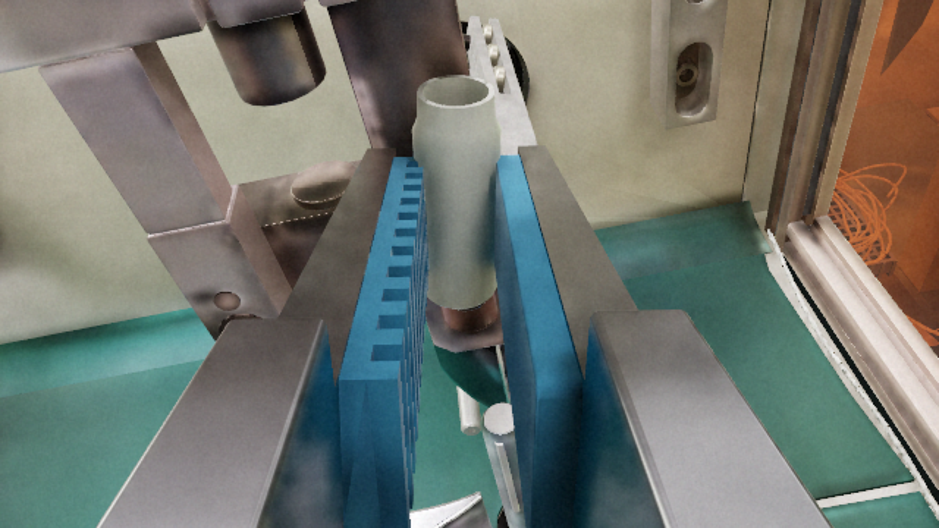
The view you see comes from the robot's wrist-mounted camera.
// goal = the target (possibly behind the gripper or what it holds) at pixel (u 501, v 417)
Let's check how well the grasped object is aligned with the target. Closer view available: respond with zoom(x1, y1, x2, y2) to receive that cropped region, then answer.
zoom(200, 80, 610, 490)
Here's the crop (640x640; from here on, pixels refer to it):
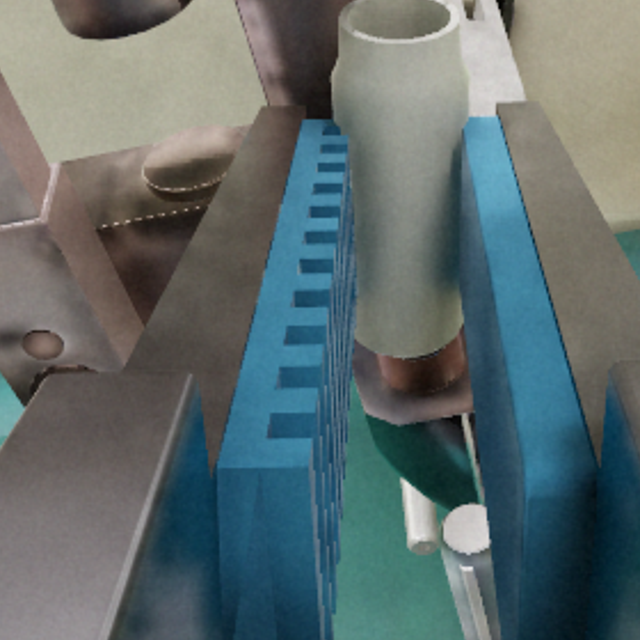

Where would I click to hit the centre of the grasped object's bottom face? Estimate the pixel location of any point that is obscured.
[404, 320]

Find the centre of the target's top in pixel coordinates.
[470, 527]

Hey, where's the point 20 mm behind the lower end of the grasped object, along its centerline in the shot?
[401, 136]

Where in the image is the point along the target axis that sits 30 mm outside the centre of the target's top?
[424, 334]

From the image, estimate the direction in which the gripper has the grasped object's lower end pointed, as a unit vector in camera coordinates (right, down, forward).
[0.01, 0.78, 0.63]

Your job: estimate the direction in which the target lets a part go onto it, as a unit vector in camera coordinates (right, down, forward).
[0.17, 0.71, 0.69]

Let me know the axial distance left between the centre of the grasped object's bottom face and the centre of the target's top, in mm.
25.2

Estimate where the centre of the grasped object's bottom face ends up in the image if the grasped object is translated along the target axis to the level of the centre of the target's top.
[444, 477]

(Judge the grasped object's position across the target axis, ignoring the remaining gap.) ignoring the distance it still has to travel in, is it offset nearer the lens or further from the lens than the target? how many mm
further from the lens, 7.1 mm

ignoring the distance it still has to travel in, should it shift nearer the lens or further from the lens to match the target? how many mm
nearer the lens, 7.1 mm

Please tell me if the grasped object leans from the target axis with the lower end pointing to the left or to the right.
Left

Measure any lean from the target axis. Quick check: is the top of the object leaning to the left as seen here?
No.

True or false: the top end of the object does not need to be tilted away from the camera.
True

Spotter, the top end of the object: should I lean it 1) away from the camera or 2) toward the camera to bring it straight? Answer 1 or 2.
2
